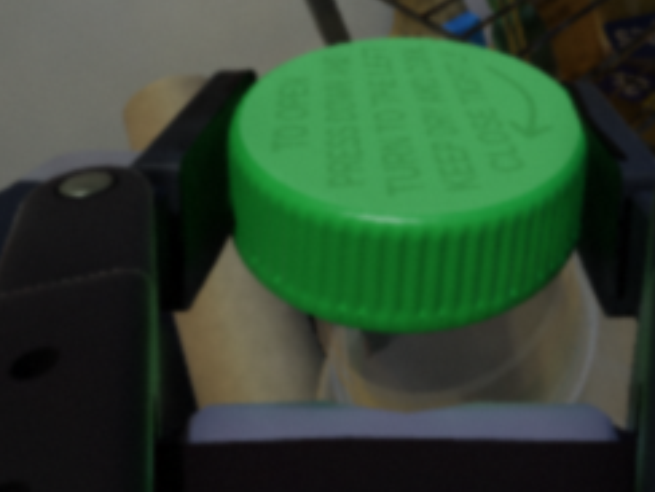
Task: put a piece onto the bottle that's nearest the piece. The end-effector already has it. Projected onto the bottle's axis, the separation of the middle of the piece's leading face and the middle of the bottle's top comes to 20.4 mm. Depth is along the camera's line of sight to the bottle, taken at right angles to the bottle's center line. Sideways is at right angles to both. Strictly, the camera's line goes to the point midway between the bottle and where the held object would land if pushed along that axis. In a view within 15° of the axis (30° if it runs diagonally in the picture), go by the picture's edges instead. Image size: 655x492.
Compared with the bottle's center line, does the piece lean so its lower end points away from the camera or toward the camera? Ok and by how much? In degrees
toward, 3.4°
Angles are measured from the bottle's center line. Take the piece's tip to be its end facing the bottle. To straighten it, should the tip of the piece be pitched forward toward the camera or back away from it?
The tip should be pitched back away from the camera.
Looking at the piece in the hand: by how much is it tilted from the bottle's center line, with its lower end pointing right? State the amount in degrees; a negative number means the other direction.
-20.0
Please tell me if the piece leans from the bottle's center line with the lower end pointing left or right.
left
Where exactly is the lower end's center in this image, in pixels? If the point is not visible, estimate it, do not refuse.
[410, 188]
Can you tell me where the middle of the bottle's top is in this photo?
[439, 260]
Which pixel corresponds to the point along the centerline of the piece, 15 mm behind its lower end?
[413, 113]
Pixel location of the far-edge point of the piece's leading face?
[373, 105]
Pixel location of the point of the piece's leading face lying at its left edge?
[229, 217]
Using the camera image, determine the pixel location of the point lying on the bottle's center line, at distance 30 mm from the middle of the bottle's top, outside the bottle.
[393, 147]
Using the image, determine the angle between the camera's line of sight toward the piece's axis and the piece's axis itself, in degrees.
52.6°
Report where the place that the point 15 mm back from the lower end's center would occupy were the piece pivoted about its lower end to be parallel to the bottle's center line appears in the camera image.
[384, 124]
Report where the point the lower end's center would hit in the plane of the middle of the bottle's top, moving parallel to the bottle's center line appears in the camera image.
[440, 262]
